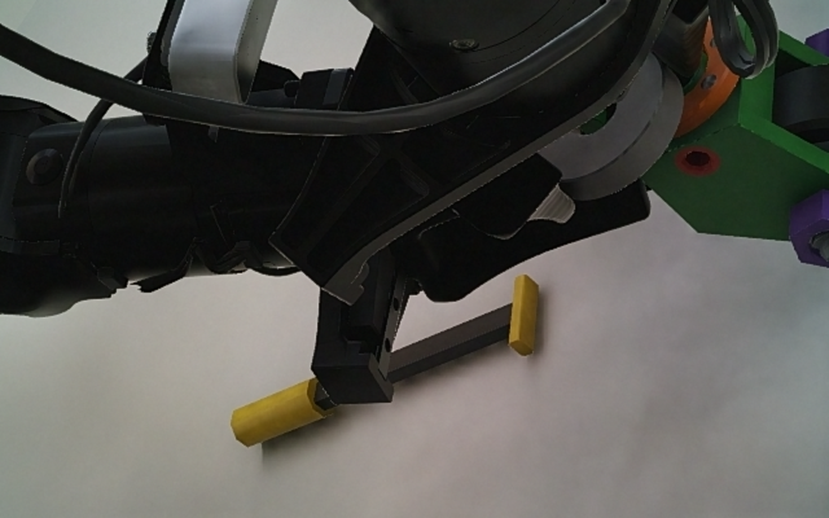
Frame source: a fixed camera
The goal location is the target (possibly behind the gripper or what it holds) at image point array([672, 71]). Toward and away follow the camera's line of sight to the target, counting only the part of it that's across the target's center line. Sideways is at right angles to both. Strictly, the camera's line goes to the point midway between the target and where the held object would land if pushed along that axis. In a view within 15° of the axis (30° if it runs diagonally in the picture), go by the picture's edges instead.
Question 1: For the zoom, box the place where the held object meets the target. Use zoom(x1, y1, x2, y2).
zoom(439, 0, 829, 390)
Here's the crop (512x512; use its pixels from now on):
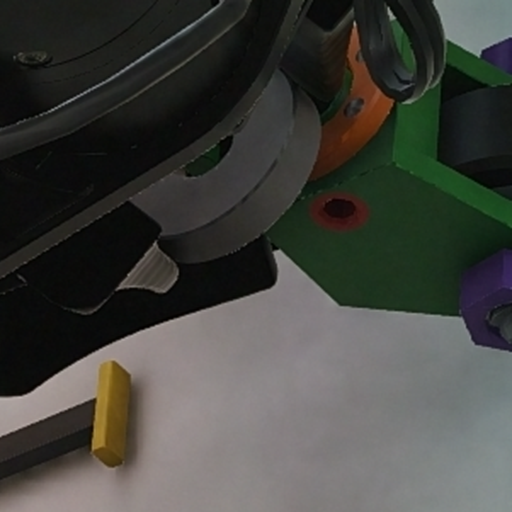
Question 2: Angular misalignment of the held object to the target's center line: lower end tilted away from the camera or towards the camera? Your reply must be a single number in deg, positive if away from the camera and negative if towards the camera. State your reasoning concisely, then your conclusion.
Lower end at (230, 173)
10 mm back along its center line: (204, 147)
If it were straight, that would be at (202, 147)
The difference has a component of 1.3 px towards the camera
At about 2.54 px/mm, that's 1.3 / 2.54 = 0.5 mm
Its top leans asin(0.5 / 10) = 3° that way, so its lower end points away from the camera
Final answer: 3
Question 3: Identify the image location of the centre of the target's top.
(306, 94)
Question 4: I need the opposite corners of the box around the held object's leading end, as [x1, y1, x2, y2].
[143, 85, 322, 264]
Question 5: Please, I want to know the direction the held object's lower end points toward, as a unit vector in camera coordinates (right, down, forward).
[0.64, 0.52, 0.57]
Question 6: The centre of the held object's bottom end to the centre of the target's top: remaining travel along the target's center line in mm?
4.4 mm
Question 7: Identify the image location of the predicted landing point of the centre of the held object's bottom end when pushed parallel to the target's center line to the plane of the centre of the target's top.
(242, 185)
